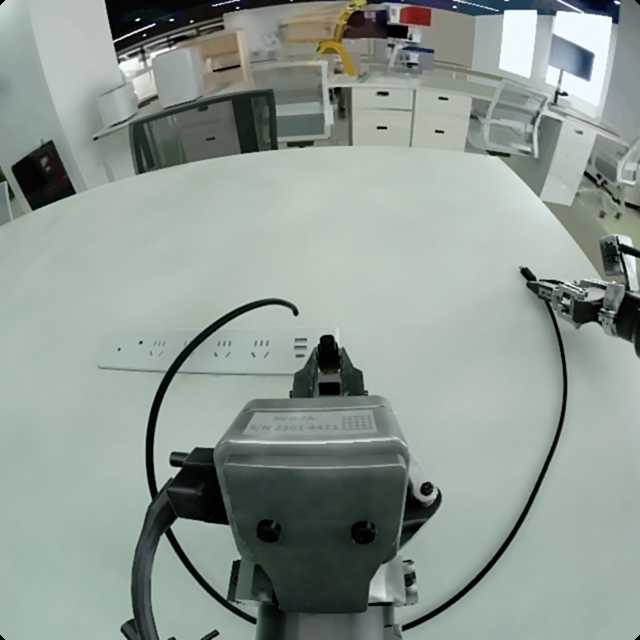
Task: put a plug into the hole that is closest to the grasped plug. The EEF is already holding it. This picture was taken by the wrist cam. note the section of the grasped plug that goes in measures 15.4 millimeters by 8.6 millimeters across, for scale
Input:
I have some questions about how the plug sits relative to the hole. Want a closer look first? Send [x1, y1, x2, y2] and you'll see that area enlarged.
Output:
[280, 290, 390, 400]
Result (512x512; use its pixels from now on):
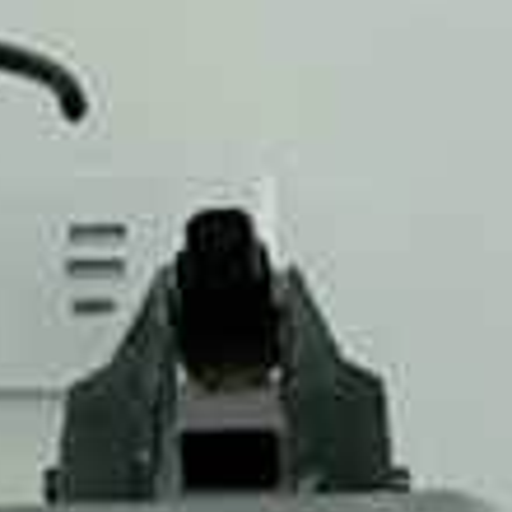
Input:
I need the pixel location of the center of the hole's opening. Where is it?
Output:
(228, 459)
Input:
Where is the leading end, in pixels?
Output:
(233, 382)
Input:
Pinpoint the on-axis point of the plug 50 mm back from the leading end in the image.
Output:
(221, 245)
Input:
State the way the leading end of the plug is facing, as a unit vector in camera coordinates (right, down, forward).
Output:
[0.06, 0.49, 0.87]
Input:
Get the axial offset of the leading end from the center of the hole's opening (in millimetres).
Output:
26.7 mm
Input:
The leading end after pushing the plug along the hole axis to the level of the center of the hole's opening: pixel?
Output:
(237, 458)
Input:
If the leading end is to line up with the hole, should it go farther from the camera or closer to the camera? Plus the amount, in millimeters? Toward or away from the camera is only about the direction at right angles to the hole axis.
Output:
Closer, 0.1 mm
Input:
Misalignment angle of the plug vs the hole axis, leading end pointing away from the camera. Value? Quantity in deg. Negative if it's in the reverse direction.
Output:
9
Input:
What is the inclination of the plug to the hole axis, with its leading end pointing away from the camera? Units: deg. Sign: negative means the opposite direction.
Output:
9
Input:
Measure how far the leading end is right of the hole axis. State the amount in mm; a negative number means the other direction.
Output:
1.6
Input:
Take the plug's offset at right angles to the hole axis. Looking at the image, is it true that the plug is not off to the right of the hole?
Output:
No
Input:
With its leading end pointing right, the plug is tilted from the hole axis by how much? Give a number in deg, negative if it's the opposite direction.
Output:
1
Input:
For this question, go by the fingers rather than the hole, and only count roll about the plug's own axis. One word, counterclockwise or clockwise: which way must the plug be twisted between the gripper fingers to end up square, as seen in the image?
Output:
clockwise
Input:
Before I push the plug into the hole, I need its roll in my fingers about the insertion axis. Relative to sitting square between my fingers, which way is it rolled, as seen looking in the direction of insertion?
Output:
Counterclockwise
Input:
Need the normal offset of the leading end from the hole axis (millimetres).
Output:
1.6 mm
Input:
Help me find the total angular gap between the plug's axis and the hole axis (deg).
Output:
9 degrees
